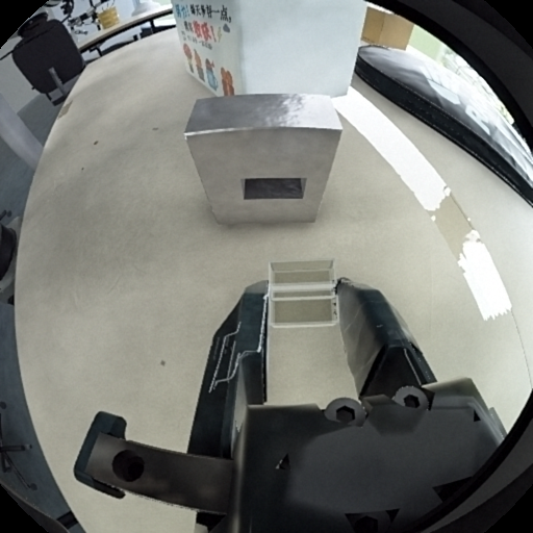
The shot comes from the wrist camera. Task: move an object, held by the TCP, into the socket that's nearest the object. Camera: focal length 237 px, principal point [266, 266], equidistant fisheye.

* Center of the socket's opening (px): [273, 188]
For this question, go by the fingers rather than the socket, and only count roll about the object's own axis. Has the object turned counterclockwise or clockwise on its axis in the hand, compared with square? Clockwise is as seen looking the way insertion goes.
Counterclockwise
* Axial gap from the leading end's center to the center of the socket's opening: 35 mm
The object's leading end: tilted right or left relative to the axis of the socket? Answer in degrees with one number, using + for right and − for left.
1.1
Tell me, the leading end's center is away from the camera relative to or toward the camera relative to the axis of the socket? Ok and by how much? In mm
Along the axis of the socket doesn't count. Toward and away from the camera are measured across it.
Away, 12 mm
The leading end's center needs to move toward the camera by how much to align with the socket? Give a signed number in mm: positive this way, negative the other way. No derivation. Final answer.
12
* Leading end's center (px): [301, 264]
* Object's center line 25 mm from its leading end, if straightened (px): [304, 319]
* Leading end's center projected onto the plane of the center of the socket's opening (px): [296, 201]
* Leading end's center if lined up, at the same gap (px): [276, 256]
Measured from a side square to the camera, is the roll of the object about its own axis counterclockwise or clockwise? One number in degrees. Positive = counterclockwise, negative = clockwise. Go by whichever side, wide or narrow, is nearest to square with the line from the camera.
-1.1
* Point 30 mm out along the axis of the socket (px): [275, 244]
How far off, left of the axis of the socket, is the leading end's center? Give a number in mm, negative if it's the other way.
-11
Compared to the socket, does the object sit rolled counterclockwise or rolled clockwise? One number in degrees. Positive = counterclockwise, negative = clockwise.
6.9
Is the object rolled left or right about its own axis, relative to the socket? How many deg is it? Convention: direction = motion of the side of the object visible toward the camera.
Left, 6.9°
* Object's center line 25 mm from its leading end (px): [303, 319]
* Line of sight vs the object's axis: 70.9°
